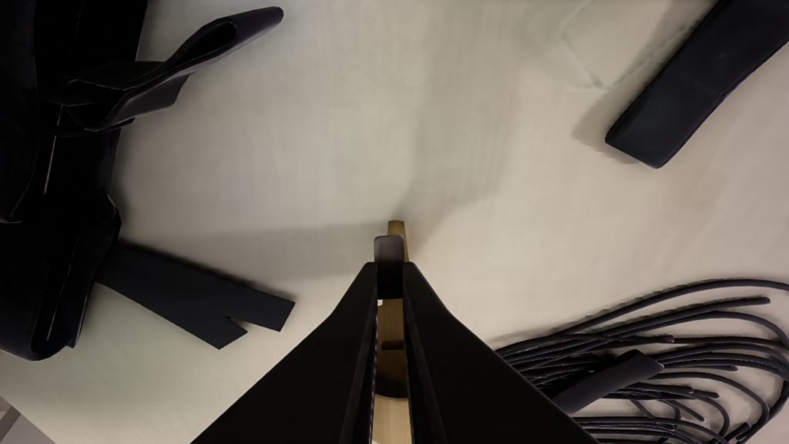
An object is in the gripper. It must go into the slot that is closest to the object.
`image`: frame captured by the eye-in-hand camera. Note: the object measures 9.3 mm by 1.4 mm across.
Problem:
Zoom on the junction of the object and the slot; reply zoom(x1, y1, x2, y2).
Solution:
zoom(310, 220, 480, 390)
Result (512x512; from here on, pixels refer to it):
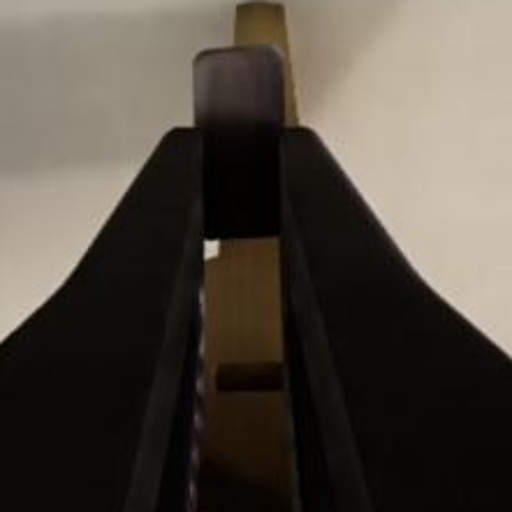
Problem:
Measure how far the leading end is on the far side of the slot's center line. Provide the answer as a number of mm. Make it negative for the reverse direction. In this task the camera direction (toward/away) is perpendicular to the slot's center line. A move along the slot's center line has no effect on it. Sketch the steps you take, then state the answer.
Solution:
Leading end at (241, 235), slot at (271, 376)
Gap along the axis ≈ 10.2 mm
Pushed straight in, it lands at (243, 302)
Its miss has a component of 75.0 px away from the camera
Scale that way ≈ 8.16 px/mm
Offset = 75.0 / 8.16 = 9.2 mm
Answer: 9.2
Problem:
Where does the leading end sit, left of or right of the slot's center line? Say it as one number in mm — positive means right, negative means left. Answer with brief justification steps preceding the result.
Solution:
Leading end at (241, 235), slot at (271, 376)
Gap along the axis ≈ 10.2 mm
Pushed straight in, it lands at (243, 302)
Its miss has a component of 25.2 px left
Scale that way ≈ 9.87 px/mm
Offset = 25.2 / 9.87 = 2.6 mm
Answer: -2.6
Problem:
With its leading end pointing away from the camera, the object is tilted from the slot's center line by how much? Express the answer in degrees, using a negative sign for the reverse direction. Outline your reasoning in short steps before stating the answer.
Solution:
Leading end at (241, 235)
20 mm back along its center line: (235, 49)
If it were straight, that would be at (235, 83)
The difference has a component of 40.3 px away from the camera
At about 7.09 px/mm, that's 40.3 / 7.09 = 5.7 mm
Its rear end leans asin(5.7 / 20) = 17° that way, so its leading end points towards the camera
Answer: -17
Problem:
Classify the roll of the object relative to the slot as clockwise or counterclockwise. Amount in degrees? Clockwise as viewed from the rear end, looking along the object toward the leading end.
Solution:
2 degrees counterclockwise
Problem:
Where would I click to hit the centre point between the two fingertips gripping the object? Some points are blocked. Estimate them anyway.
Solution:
(241, 175)
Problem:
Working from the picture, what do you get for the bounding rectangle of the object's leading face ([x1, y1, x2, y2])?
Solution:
[194, 229, 288, 241]
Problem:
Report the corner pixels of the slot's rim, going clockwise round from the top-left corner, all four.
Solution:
(214, 363), (327, 360), (329, 389), (213, 392)
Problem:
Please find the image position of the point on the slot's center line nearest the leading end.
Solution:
(269, 309)
